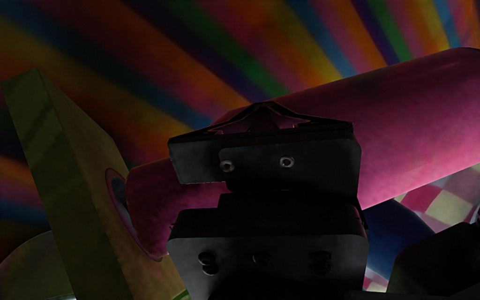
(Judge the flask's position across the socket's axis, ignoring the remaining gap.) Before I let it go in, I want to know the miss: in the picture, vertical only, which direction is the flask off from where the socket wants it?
Down

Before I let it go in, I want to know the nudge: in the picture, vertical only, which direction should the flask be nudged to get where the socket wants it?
Up

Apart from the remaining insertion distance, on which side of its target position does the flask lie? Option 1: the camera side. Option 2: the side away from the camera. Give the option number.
1

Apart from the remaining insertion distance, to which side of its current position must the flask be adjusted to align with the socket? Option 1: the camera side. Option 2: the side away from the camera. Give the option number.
2

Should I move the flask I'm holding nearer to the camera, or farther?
I should move it farther.

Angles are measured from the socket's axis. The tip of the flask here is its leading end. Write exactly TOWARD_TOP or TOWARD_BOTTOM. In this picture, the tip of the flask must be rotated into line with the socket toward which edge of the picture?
TOWARD_BOTTOM

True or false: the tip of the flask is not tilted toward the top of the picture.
False

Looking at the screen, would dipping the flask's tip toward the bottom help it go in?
Yes
